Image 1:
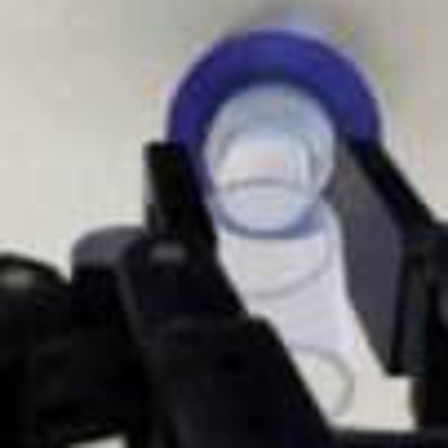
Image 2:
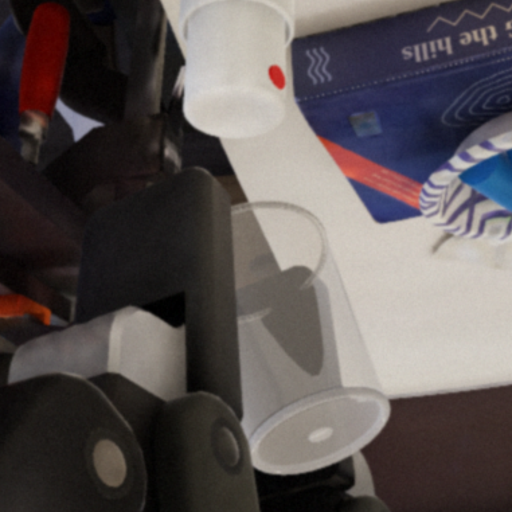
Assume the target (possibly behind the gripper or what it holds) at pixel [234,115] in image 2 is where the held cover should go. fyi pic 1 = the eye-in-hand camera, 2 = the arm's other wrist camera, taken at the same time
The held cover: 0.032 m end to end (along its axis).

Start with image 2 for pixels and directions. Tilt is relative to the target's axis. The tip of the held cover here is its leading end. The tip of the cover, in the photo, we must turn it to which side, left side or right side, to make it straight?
right
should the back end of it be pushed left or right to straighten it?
left
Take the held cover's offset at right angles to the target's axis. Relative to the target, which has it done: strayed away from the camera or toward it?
toward
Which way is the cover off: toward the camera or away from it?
Toward the camera, 1.8 mm.
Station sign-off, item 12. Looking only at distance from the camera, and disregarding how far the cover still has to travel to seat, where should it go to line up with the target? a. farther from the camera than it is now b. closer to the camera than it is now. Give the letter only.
a
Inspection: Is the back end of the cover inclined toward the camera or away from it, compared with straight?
The back end is inclined 23.8° toward the camera.
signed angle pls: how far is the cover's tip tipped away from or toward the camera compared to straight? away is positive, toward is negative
+23.8°
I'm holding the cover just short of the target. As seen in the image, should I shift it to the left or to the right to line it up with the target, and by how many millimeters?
To the left, 2.1 mm
